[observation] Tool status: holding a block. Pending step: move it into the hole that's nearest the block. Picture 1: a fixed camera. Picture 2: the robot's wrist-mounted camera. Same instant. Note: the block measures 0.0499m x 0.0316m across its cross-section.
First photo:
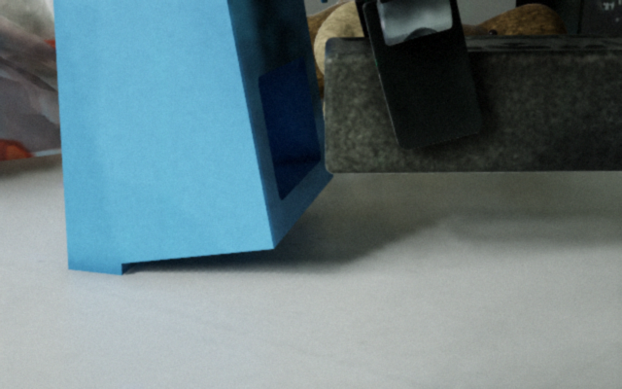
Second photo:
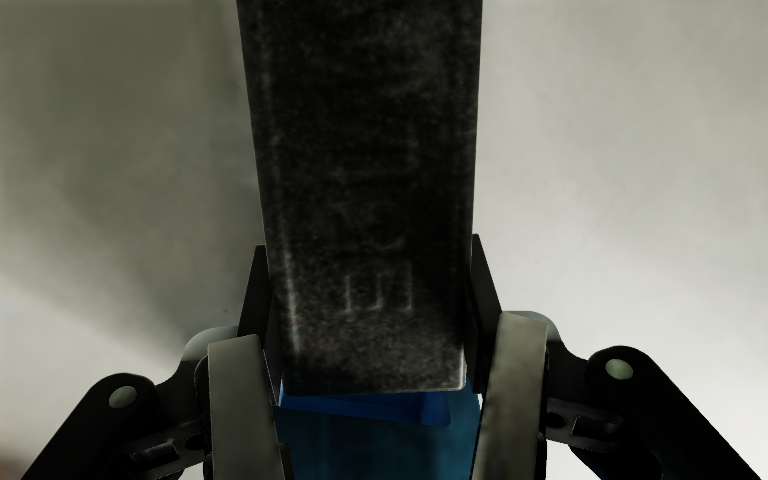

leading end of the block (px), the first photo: (325, 100)
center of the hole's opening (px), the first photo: (292, 123)
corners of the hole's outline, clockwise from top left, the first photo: (256, 77), (303, 55), (321, 159), (280, 202)
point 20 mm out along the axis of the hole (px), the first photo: (360, 114)
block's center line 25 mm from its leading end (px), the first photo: (413, 99)
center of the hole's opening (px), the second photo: (365, 374)
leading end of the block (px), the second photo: (373, 362)
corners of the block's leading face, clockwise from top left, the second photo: (296, 336), (448, 330), (465, 393), (283, 401)
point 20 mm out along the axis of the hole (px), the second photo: (377, 327)
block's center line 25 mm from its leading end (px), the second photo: (371, 288)
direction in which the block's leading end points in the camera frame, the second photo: [0.02, 0.92, 0.40]
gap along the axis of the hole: 10.7 mm
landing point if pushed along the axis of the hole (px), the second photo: (367, 387)
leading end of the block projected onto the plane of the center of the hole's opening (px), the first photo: (289, 105)

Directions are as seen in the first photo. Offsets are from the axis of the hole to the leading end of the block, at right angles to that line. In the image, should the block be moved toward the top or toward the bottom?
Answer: Bottom

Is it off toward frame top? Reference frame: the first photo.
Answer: Yes

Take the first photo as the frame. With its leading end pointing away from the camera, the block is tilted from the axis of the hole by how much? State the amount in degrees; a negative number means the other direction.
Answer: -12.9

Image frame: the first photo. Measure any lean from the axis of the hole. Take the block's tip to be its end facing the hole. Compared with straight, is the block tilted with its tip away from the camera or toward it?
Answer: It's tilted with its tip toward the camera.

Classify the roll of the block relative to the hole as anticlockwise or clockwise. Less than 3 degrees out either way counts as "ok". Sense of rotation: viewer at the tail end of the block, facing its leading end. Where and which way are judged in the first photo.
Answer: ok

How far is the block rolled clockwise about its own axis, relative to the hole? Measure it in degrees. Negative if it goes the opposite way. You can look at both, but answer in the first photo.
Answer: -1.1

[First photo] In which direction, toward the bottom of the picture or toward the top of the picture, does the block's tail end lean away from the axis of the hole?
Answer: down

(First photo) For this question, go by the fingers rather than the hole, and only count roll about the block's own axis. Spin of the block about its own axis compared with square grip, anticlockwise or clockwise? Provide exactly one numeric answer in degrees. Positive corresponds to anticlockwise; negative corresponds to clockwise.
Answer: 0.2

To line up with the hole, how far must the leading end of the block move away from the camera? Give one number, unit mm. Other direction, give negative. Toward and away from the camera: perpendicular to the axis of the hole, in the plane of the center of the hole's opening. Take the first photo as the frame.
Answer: 1.4

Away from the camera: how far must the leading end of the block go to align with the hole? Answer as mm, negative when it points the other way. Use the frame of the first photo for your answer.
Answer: 1.4

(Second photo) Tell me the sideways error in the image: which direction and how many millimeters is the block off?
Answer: Right, 1.5 mm

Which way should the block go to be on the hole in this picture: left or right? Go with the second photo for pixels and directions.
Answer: left
